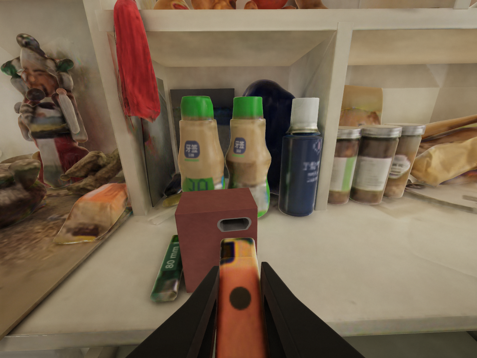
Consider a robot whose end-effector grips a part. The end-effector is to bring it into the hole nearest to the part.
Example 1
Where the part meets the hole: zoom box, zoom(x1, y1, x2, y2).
zoom(110, 138, 330, 358)
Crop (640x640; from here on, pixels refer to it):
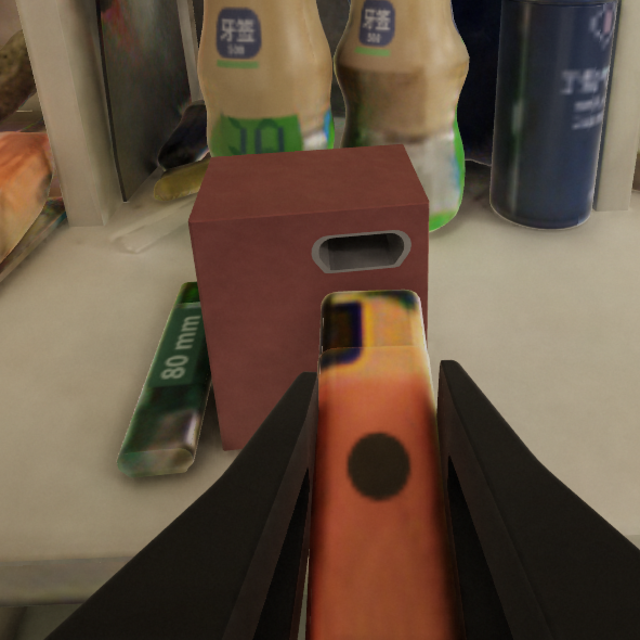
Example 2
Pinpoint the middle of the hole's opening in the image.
(361, 251)
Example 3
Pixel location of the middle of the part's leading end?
(370, 301)
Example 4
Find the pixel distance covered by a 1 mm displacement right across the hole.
3.7
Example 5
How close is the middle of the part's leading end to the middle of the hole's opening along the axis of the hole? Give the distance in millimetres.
25.7 mm
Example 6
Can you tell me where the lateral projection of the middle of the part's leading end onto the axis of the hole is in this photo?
(373, 314)
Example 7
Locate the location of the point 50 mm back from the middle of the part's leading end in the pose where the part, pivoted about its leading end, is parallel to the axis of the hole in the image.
(412, 526)
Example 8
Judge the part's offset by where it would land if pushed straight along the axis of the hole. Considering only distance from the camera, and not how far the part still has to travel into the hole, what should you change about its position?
Move it farther from the camera
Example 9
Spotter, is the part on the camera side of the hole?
Yes
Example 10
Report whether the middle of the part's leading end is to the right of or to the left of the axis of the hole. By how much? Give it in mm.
left, 0.1 mm
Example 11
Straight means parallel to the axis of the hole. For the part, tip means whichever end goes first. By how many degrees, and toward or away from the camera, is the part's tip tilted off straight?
14 degrees, toward the camera.
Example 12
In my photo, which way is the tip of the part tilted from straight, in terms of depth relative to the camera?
Toward the camera
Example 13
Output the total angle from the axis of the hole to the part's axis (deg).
15°
